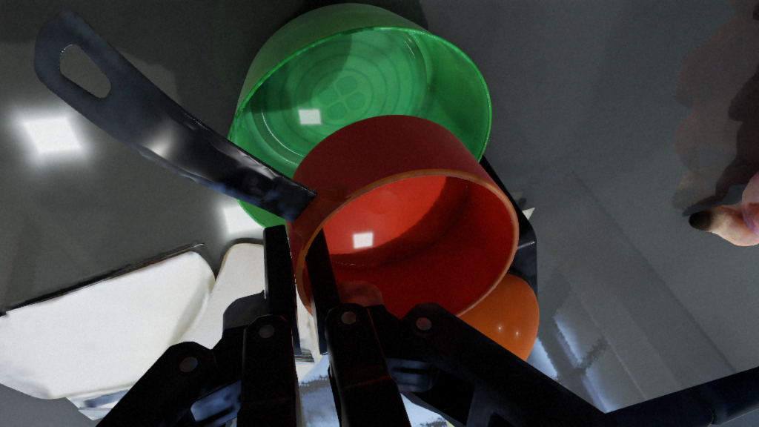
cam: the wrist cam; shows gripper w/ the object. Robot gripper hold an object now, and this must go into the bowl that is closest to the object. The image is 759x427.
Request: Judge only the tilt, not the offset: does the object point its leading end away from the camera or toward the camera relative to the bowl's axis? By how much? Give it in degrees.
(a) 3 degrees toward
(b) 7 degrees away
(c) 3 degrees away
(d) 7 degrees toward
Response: b
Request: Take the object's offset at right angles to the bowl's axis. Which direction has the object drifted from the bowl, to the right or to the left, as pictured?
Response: It has drifted to the left.
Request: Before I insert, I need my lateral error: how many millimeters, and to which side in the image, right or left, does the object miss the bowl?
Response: 1.8 mm, left
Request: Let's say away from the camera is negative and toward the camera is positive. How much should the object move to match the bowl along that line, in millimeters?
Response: -14.4 mm
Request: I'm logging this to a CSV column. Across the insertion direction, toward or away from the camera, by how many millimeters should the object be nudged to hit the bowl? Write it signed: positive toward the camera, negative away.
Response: -14.4
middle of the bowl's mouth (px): (365, 156)
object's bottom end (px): (376, 195)
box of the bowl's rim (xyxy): [228, 31, 488, 243]
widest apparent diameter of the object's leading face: 185 px
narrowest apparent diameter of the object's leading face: 139 px
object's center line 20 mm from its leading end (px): (391, 231)
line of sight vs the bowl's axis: 43 degrees
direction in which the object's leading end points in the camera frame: [-0.26, -0.63, 0.73]
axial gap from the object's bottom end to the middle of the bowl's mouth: 37.0 mm
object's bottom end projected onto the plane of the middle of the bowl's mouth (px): (351, 134)
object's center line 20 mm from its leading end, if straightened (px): (392, 236)
